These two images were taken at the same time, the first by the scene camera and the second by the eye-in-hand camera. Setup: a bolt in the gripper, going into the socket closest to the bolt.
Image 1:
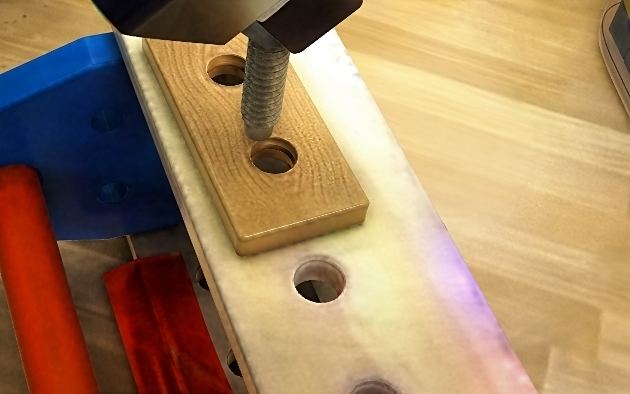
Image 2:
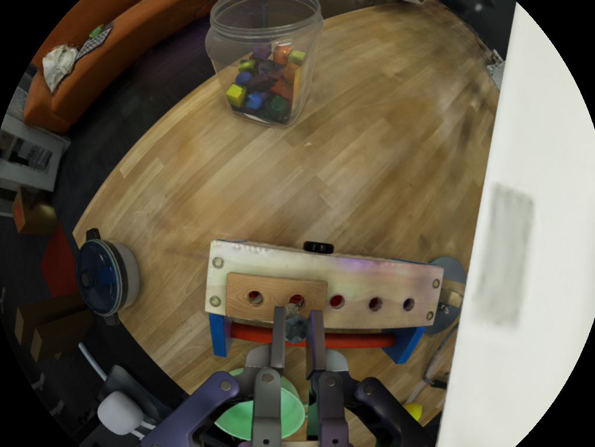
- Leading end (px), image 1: (257, 131)
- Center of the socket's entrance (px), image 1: (273, 155)
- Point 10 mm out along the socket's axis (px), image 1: (276, 131)
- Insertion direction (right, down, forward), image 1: [-0.12, 0.62, 0.78]
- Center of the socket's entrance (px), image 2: (297, 302)
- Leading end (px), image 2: (290, 307)
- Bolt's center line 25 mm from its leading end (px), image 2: (292, 316)
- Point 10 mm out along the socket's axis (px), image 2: (298, 305)
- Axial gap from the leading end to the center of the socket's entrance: 5.4 mm
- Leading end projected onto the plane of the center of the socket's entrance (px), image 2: (290, 305)
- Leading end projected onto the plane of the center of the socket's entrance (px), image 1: (256, 143)
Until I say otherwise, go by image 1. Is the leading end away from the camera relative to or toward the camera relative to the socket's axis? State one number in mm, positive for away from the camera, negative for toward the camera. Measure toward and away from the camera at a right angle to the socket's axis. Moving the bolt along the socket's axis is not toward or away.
+3.5
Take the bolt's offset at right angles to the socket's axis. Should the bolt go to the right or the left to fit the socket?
It should go to the right.
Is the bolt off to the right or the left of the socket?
It's off to the left.
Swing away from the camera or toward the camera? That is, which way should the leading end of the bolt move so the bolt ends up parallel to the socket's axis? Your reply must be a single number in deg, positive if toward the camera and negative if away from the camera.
+0.2
